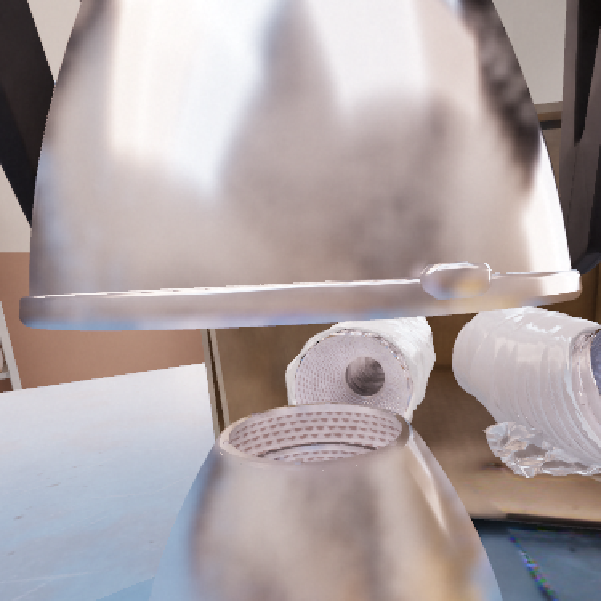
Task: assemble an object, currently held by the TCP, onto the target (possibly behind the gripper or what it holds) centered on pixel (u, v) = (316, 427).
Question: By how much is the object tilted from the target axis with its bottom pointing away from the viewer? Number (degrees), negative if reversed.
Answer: -1
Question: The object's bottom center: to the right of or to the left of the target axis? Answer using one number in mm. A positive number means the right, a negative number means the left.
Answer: 0
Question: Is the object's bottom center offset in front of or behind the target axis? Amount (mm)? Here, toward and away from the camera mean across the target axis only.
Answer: in front, 3 mm
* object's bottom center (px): [311, 303]
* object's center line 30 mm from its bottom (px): [296, 67]
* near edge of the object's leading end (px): [314, 323]
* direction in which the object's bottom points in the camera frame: [0.05, 0.96, 0.27]
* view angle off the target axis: 72°
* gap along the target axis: 20 mm
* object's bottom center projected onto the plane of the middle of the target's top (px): [318, 433]
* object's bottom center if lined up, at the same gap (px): [308, 302]
